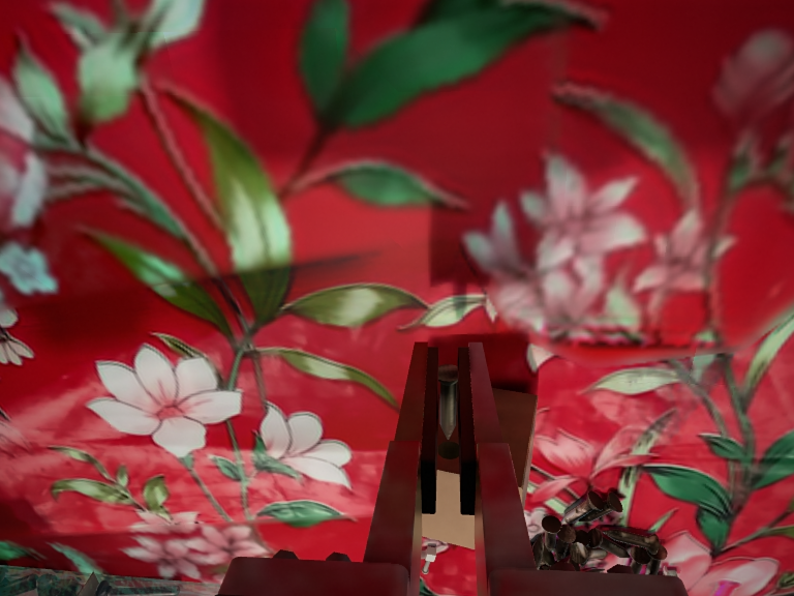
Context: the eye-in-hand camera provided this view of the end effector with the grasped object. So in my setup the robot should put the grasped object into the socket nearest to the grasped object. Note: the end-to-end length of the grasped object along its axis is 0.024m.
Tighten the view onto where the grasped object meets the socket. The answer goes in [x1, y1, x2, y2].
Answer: [360, 360, 530, 530]
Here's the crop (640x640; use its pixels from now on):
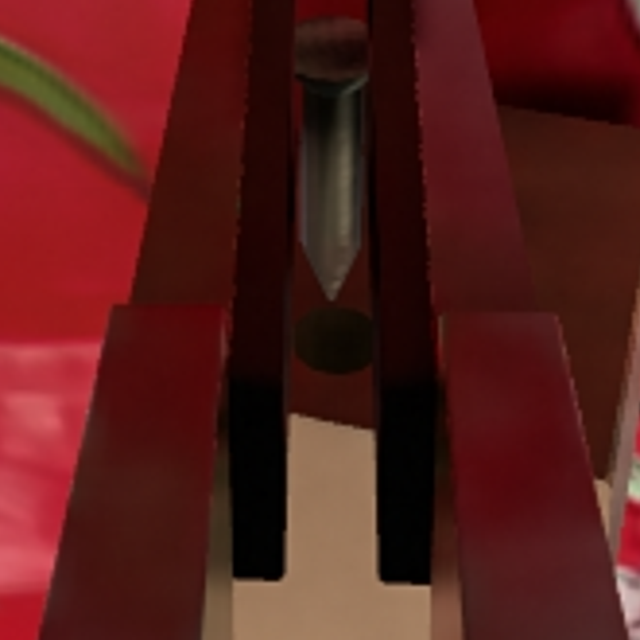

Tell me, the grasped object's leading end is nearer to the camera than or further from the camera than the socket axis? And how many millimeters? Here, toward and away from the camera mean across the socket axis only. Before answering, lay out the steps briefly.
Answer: Leading end at (331, 297), socket at (336, 339)
Gap along the axis ≈ 8.0 mm
Pushed straight in, it lands at (331, 371)
Its miss has a component of 31.7 px nearer to the camera
Scale that way ≈ 9.03 px/mm
Offset = 31.7 / 9.03 = 3.5 mm
So: 3.5 mm nearer

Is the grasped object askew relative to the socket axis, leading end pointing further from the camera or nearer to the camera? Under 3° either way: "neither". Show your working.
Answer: If it were straight, the grasped object would be seen about 46° from end-on
It's seen about 48° from end-on
Its back end leans 48 - 46 = 2° further from the camera, so its leading end points nearer to the camera
So: neither
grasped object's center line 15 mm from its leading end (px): (331, 146)
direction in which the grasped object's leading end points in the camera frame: [0.04, 0.88, 0.47]
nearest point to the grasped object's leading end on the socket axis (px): (336, 266)
